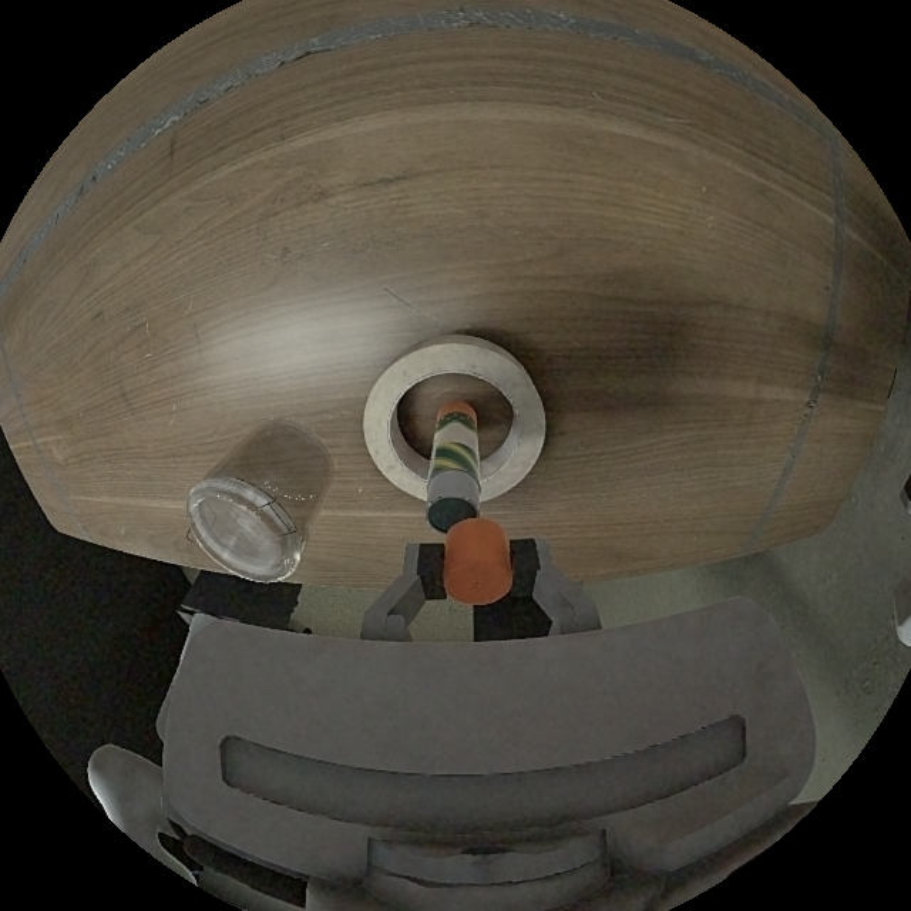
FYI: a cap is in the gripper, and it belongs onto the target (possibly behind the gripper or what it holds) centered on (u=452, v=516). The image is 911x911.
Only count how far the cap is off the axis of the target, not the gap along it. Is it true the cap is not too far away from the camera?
No

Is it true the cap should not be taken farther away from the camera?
Yes

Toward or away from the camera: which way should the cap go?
Toward the camera

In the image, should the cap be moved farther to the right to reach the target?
No

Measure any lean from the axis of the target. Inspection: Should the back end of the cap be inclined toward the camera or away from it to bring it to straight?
The back end should be inclined 5.2° away from the camera.

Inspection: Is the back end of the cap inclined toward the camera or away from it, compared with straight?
The back end is inclined 5.2° toward the camera.
